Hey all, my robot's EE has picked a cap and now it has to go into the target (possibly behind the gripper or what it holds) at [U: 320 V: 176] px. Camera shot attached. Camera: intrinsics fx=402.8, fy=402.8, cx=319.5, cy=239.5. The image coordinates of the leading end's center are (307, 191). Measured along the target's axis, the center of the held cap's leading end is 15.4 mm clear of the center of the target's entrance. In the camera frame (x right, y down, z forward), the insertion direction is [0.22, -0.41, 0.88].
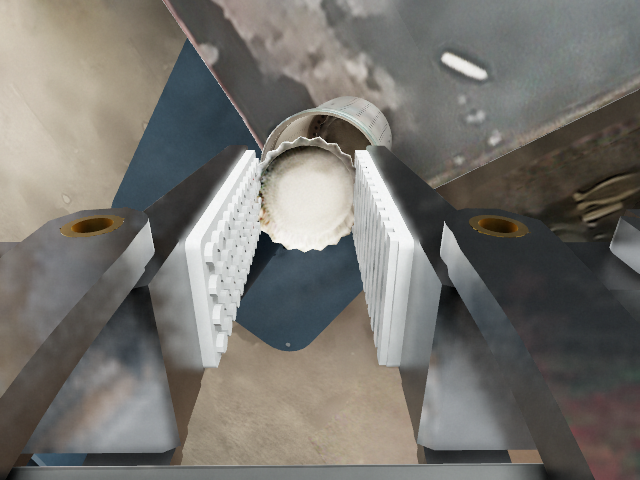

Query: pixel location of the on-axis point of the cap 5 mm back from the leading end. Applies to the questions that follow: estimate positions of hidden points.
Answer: (306, 196)

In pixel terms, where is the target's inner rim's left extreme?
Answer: (261, 172)

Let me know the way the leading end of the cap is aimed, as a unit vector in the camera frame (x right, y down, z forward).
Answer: [-0.01, -0.35, 0.94]

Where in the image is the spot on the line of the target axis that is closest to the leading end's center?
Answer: (307, 192)

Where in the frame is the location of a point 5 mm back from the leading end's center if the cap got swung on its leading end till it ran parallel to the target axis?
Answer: (302, 198)

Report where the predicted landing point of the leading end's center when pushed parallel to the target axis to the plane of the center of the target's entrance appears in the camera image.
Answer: (320, 176)

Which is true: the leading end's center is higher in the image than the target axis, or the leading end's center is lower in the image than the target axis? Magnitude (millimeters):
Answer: 0 mm

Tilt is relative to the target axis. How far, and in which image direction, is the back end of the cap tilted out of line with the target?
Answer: 13.5° to the right

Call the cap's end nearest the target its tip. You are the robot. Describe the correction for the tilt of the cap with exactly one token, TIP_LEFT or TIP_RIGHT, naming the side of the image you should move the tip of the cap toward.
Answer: TIP_RIGHT

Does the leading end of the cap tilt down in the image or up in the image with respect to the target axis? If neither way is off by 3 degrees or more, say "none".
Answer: Down

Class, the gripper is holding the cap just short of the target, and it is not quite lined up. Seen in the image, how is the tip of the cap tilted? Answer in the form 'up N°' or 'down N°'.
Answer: down 4.4°

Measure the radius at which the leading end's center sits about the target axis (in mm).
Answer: 0 mm
